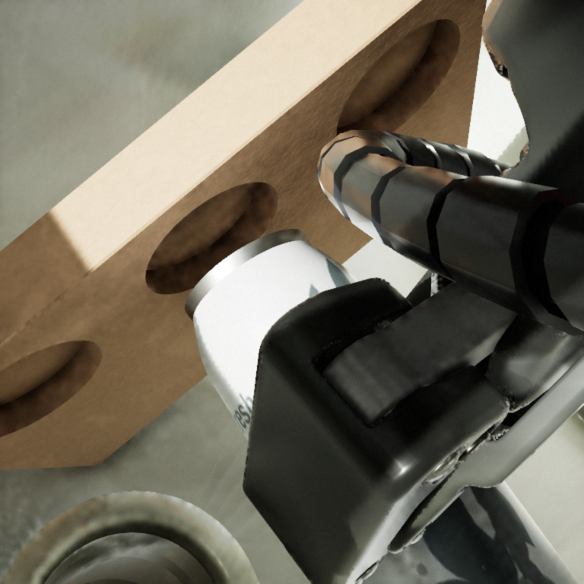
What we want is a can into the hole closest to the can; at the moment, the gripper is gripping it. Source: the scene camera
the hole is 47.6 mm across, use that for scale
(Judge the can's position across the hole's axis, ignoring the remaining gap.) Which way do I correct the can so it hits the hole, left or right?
left
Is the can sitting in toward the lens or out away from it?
out
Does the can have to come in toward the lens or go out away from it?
in
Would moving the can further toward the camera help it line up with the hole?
Yes
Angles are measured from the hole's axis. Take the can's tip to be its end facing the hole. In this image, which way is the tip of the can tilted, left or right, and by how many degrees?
Right, 4.3 degrees
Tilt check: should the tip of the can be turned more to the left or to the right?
left
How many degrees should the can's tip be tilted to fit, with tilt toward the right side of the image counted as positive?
-4.3°
